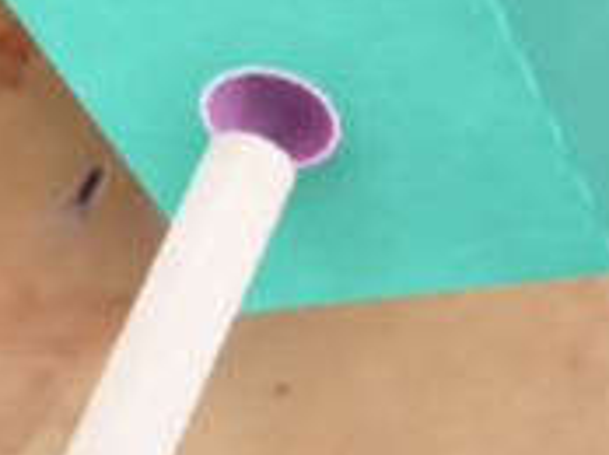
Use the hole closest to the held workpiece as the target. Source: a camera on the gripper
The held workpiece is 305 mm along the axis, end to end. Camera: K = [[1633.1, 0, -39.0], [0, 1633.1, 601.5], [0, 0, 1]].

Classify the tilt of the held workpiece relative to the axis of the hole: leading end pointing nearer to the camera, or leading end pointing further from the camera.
nearer
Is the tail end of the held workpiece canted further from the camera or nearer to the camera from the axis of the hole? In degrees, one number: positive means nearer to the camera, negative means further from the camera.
-5.6
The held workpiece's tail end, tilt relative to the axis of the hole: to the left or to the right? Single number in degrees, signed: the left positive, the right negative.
0.8
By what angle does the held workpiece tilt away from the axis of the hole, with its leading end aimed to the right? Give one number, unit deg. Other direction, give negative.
0.8
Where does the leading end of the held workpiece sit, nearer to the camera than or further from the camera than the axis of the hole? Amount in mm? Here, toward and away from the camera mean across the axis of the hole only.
nearer, 1 mm
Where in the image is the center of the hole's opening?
(269, 119)
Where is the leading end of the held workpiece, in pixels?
(251, 160)
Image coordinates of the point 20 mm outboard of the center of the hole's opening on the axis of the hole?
(216, 251)
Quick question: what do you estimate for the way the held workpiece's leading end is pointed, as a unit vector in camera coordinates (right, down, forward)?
[0.39, -0.88, 0.27]
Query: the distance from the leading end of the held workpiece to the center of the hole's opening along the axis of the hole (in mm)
7 mm
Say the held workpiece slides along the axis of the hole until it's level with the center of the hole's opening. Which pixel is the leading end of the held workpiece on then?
(269, 116)
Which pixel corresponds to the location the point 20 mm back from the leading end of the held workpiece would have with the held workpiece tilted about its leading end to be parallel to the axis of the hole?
(197, 296)
